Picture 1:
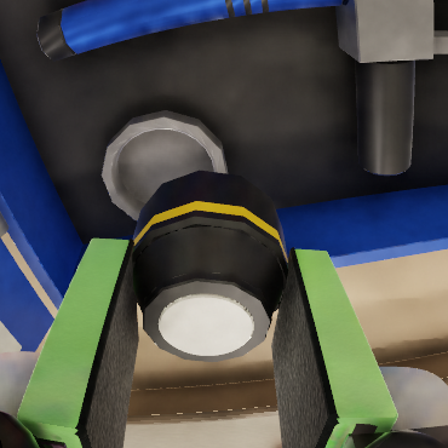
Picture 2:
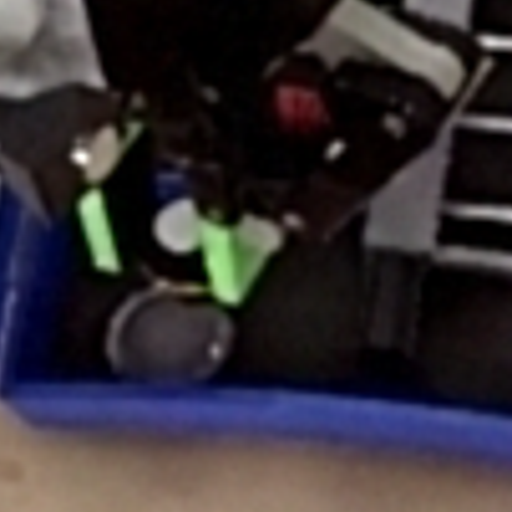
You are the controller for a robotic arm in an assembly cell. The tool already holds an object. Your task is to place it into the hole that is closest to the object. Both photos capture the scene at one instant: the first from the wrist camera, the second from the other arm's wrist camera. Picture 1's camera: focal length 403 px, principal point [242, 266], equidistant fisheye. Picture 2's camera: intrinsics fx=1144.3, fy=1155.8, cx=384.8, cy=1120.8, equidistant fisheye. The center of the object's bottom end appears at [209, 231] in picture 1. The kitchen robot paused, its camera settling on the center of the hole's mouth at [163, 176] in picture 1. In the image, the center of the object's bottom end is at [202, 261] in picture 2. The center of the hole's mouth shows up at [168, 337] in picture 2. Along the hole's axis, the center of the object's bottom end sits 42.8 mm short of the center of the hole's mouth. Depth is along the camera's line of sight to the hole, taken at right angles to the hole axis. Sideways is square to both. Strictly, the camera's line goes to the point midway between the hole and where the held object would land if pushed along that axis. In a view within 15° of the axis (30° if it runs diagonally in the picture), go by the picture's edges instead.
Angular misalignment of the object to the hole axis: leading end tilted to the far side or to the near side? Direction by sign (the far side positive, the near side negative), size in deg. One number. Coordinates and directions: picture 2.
-1

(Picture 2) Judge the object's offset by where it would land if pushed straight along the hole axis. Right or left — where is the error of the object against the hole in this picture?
Right

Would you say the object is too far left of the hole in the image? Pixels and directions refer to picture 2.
No
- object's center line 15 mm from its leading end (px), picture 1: [207, 284]
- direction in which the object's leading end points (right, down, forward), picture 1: [-0.04, -0.67, 0.74]
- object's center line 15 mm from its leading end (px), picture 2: [192, 239]
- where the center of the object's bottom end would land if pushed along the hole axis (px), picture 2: [225, 315]
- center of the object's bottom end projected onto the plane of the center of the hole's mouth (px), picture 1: [211, 142]

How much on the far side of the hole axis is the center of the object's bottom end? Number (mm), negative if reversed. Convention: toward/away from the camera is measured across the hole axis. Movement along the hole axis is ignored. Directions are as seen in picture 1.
-13.3
